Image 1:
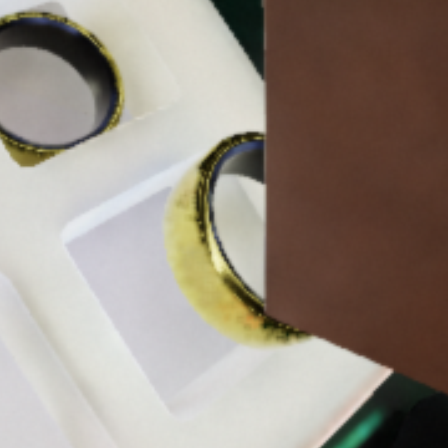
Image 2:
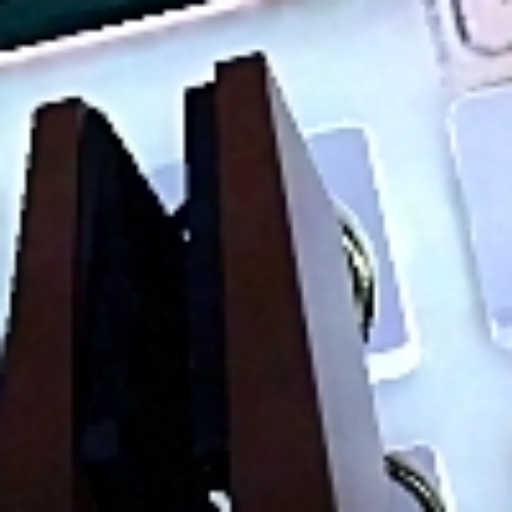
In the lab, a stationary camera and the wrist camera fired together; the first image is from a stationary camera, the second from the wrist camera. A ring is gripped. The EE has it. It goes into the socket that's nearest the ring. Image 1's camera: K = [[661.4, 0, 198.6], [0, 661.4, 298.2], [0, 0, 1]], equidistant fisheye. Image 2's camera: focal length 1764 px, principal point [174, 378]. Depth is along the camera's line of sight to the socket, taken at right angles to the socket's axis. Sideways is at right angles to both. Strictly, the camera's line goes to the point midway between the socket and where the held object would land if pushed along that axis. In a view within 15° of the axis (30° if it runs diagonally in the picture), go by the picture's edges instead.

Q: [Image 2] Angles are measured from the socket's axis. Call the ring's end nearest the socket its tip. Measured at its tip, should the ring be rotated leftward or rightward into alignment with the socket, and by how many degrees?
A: Leftward, 5°

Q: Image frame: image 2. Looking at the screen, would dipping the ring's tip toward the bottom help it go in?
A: Yes
